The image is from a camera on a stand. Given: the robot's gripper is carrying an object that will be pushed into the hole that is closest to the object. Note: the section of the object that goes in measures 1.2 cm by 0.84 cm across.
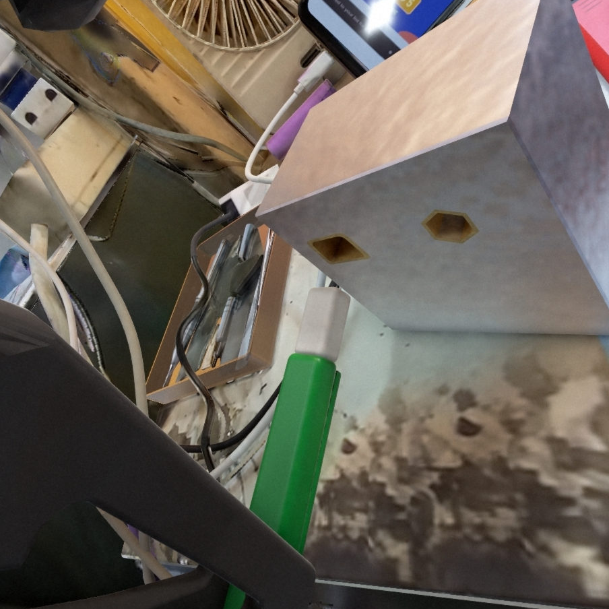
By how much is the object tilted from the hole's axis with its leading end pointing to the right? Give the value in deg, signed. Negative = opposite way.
-9
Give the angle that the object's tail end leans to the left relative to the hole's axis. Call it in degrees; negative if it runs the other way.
-9
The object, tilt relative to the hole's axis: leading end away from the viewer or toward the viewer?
toward
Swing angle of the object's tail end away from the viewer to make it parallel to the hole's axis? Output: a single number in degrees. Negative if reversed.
-6
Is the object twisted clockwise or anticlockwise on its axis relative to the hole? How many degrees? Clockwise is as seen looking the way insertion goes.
clockwise, 6°
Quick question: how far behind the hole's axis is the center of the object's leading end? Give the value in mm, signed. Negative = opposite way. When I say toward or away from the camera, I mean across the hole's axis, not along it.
-1.3
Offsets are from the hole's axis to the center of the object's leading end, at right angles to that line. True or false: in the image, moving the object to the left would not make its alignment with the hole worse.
True
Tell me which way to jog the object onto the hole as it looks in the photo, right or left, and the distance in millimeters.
Left, 2.6 millimeters
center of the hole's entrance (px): (336, 249)
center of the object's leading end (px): (330, 290)
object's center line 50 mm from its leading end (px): (280, 504)
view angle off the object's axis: 74°
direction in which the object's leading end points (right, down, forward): [0.24, -0.94, 0.24]
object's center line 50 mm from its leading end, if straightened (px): (246, 498)
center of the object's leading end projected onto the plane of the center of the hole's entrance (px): (346, 251)
